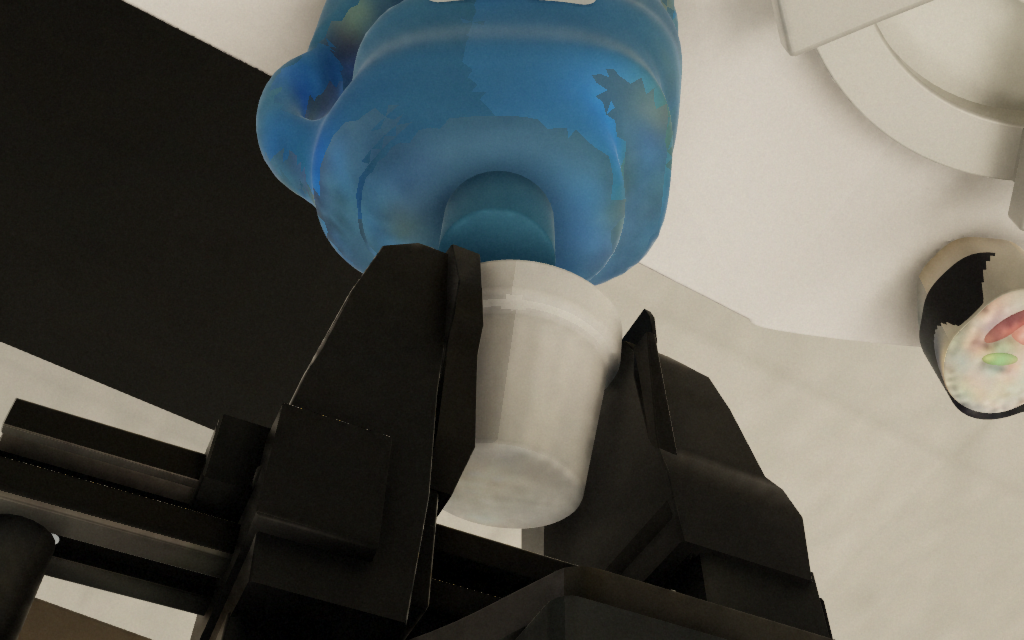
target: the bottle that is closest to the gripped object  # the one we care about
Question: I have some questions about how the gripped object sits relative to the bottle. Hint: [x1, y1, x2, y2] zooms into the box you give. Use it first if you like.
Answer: [290, 80, 750, 540]
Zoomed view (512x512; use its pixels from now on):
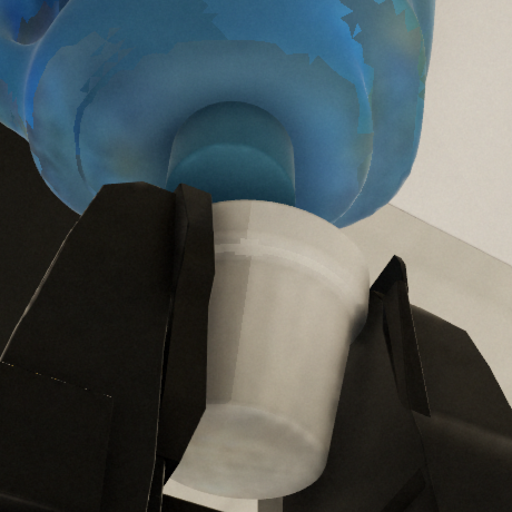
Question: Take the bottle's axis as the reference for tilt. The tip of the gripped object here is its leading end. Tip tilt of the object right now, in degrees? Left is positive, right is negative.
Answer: -6°
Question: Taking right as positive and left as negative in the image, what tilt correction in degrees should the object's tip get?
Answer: -6°
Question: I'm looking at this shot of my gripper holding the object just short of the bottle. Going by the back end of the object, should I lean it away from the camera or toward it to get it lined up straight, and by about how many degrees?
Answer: Toward the camera, 20°
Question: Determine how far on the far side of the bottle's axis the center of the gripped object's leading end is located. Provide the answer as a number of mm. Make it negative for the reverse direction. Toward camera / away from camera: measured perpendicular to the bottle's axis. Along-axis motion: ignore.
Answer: +4.4
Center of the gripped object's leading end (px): (259, 271)
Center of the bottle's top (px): (229, 204)
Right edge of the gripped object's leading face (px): (369, 282)
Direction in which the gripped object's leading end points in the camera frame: [0.12, -0.78, 0.62]
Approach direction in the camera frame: [0.01, -0.52, 0.86]
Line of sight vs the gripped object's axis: 52°
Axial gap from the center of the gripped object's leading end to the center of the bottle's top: 7.7 mm
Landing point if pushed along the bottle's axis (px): (259, 237)
